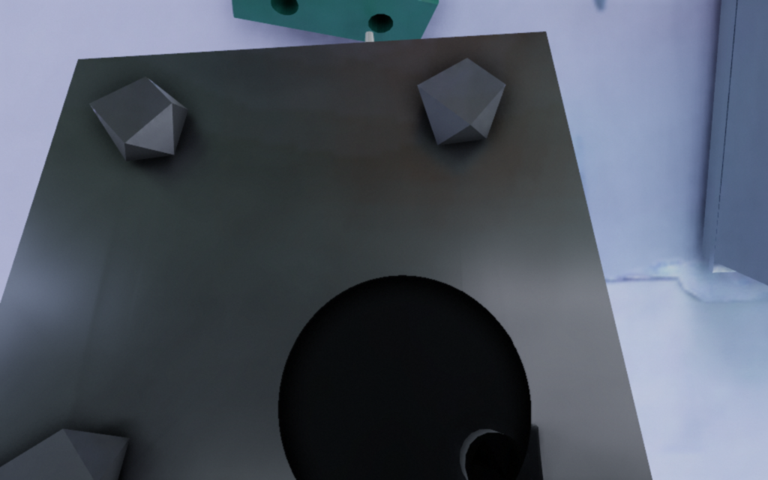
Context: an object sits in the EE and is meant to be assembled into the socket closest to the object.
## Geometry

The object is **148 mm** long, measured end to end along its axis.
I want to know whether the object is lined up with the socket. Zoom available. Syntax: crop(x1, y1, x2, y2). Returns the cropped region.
crop(330, 0, 430, 100)
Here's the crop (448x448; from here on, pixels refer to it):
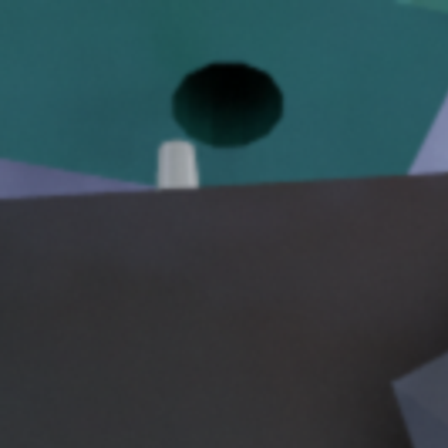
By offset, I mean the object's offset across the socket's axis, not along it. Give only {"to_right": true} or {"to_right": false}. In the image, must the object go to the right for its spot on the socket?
{"to_right": true}
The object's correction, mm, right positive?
3 mm
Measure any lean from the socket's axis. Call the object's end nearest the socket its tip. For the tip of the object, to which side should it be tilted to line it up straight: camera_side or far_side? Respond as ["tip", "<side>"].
["tip", "far_side"]
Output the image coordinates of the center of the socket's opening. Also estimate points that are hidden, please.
(227, 106)
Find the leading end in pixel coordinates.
(176, 149)
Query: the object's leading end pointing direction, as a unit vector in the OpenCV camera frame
[-0.04, -1.00, 0.02]
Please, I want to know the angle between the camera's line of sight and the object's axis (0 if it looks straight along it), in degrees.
61.9
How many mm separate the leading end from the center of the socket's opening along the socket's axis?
3 mm
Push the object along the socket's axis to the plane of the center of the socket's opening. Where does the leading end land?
(176, 106)
